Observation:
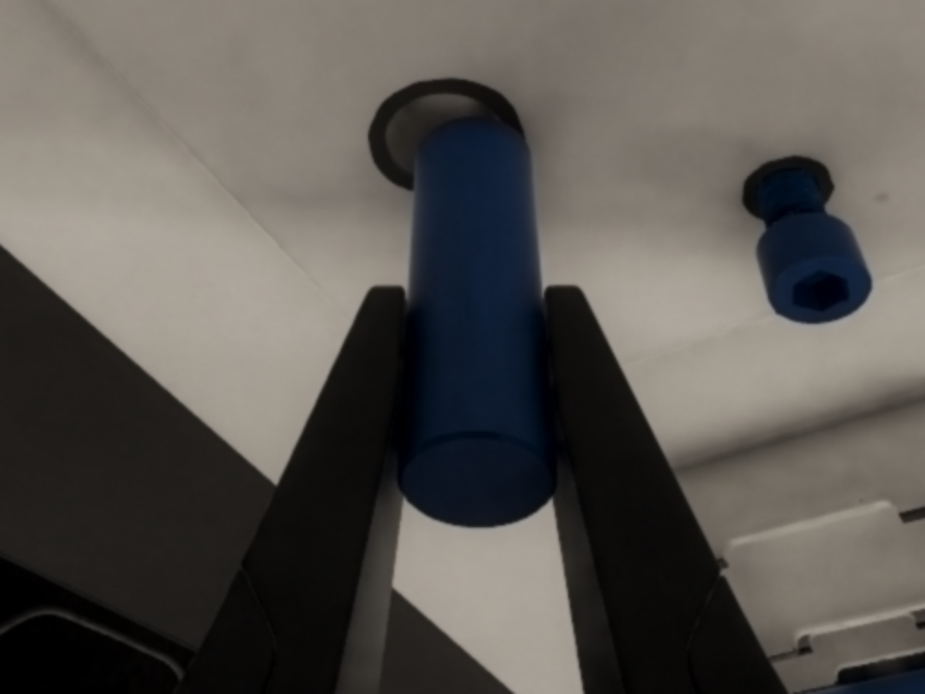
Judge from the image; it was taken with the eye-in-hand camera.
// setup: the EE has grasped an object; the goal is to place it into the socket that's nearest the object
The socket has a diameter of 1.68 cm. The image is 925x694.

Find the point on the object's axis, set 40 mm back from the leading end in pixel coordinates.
x=475, y=400
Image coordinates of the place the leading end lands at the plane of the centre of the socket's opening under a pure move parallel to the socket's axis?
x=473, y=150
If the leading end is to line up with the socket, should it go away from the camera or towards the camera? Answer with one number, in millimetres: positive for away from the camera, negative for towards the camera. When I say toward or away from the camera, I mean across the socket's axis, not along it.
-1.5
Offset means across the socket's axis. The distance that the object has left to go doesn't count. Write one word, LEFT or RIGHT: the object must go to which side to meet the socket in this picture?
LEFT
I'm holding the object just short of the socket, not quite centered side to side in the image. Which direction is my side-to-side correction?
Leftward.
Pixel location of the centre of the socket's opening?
x=446, y=141
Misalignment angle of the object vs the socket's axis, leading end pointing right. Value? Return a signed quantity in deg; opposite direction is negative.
-0.4
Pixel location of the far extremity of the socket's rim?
x=445, y=187
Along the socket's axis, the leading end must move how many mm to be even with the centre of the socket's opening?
1.9 mm
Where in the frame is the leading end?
x=473, y=159
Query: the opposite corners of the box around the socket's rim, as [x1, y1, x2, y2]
[385, 93, 507, 186]
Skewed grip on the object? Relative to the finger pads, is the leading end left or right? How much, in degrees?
right, 0.1 degrees
